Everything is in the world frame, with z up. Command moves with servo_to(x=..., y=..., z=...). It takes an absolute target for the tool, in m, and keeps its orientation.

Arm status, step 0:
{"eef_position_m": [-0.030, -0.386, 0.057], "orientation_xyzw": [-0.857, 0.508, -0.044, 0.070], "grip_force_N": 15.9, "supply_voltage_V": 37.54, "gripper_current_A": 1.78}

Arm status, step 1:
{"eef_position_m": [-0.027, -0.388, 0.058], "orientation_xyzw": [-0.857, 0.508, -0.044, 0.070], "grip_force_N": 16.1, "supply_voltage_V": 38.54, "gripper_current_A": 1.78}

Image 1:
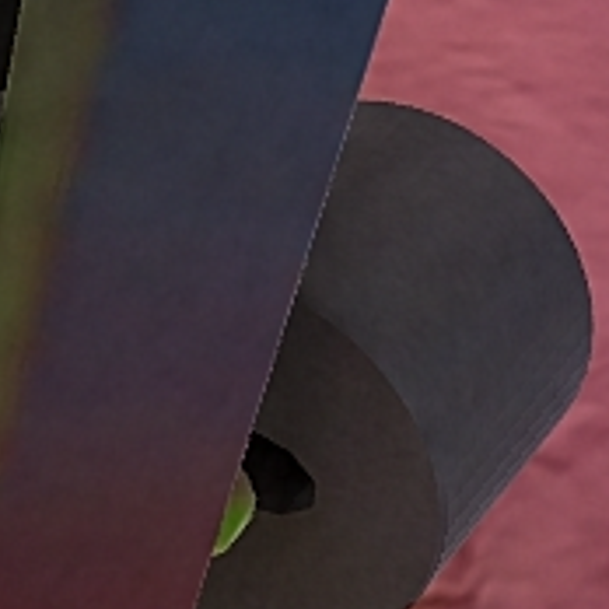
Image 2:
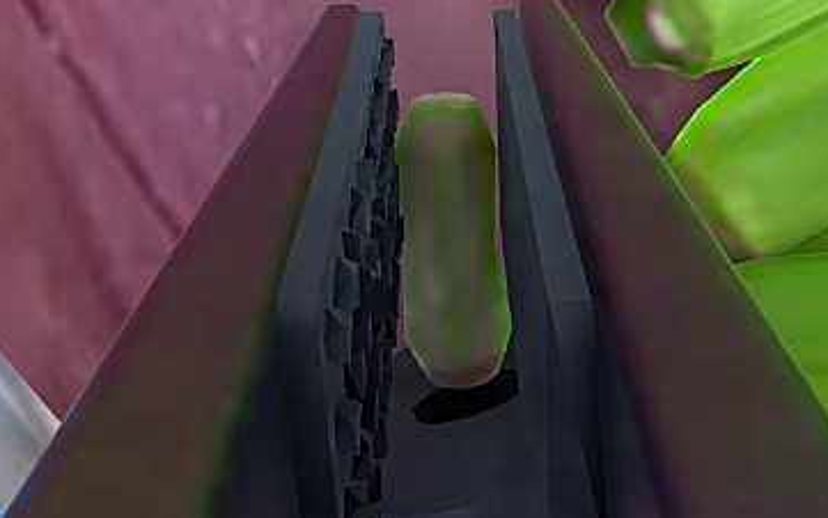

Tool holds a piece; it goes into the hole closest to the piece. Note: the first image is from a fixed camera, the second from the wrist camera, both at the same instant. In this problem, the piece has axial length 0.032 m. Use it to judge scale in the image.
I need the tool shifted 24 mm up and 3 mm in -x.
servo_to(x=-0.030, y=-0.388, z=0.082)
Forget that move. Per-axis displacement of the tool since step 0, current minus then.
[0.003, -0.002, 0.001]
